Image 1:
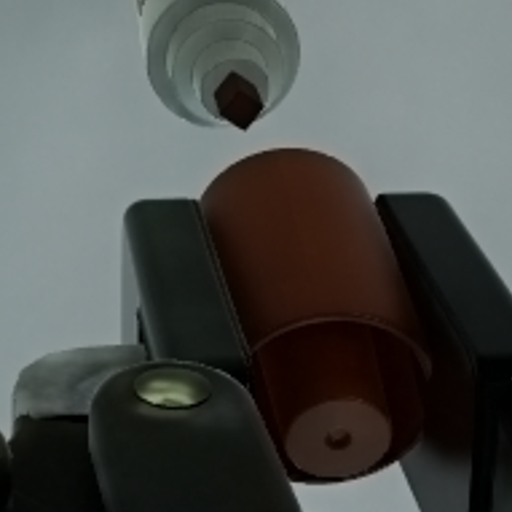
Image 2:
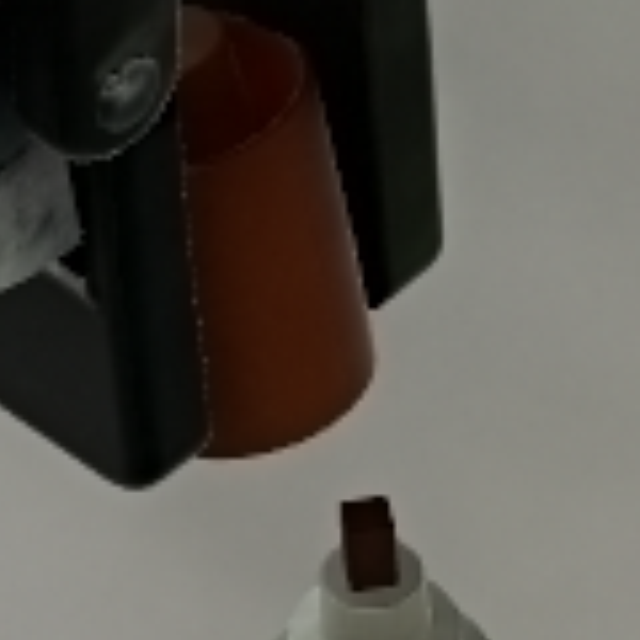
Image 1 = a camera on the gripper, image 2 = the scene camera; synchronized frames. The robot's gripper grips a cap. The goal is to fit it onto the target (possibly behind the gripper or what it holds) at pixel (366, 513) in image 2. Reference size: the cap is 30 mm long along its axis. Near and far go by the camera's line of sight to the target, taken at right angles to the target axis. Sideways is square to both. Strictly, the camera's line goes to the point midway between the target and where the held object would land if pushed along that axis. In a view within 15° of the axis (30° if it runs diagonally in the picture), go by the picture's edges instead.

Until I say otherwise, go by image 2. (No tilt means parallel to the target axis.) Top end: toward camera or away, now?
away
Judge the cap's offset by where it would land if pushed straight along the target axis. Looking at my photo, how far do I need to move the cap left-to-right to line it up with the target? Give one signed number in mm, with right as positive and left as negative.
+7 mm
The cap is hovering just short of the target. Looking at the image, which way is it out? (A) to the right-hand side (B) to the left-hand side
B
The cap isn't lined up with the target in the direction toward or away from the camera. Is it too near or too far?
Too far
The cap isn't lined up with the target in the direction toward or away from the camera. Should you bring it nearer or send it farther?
Nearer
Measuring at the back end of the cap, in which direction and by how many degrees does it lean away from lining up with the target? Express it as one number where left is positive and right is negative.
+9°
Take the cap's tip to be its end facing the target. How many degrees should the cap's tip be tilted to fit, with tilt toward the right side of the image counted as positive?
-9°
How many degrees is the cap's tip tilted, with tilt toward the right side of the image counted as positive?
9°
